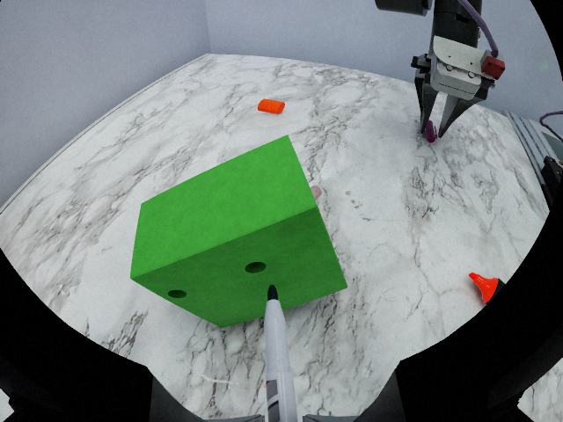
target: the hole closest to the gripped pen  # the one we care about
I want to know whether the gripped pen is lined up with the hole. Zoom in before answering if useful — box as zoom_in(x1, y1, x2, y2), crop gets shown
zoom_in(210, 230, 320, 340)
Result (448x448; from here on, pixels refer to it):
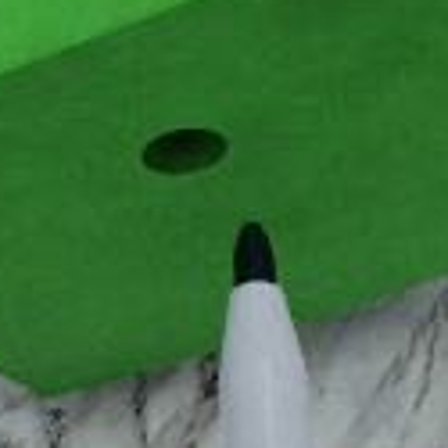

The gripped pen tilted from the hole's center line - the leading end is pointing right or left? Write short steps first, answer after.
Leading end at [251, 221]
20 mm back along its center line: [263, 391]
If it were straight, that would be at [288, 392]
The difference has a component of 23.8 px left
At about 10.03 px/mm, that's 23.8 / 10.03 = 2.4 mm
Its rear end leans asin(2.4 / 20) = 7° that way, so its leading end points right
So: right

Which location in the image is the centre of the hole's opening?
[184, 152]

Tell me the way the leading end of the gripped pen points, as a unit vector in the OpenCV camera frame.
[-0.08, -0.69, 0.71]

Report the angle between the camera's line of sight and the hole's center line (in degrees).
60°

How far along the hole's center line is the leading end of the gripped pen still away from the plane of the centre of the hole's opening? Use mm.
9.2 mm

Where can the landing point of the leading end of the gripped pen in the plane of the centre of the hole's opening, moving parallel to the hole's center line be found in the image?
[235, 150]
